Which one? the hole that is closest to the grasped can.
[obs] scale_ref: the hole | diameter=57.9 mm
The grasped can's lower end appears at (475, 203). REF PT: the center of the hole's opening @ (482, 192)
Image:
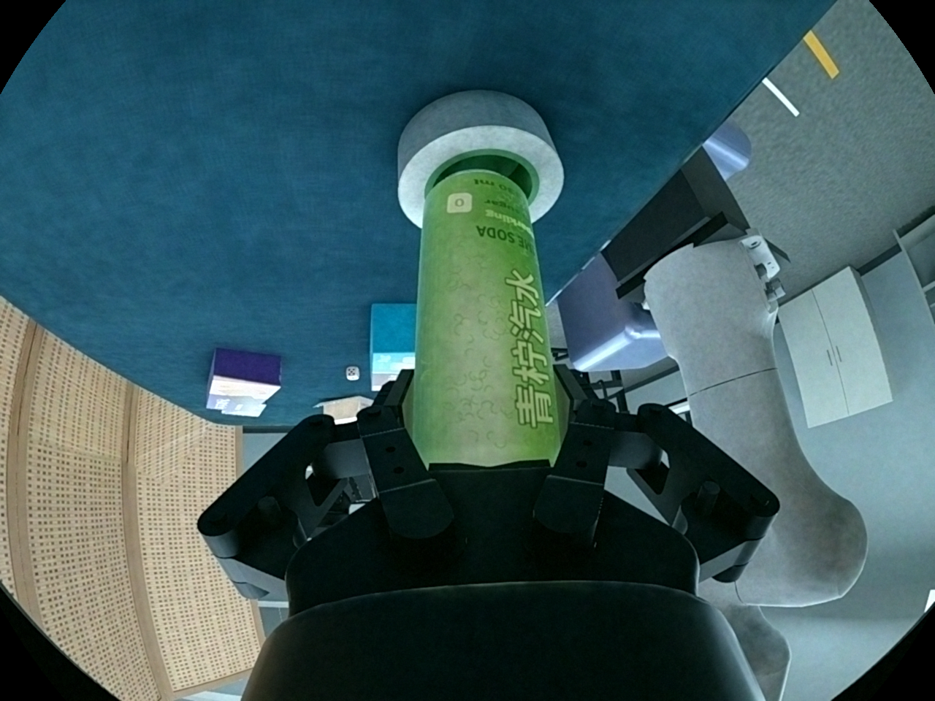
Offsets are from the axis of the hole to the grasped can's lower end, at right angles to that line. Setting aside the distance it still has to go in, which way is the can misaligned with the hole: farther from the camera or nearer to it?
Nearer
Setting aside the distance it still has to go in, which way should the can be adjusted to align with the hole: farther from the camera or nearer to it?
Farther
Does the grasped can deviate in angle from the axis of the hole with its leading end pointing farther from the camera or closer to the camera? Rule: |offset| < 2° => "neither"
Farther
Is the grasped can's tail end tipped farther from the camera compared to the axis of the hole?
No
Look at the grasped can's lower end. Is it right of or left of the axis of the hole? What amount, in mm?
Left, 5 mm
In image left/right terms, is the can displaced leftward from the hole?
Yes
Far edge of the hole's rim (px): (487, 222)
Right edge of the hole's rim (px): (532, 184)
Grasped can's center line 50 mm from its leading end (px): (479, 275)
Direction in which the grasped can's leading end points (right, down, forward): [-0.02, -0.91, 0.41]
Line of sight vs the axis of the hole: 47°
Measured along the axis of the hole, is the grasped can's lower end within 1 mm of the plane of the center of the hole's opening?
No
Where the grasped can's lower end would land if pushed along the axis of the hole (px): (473, 190)
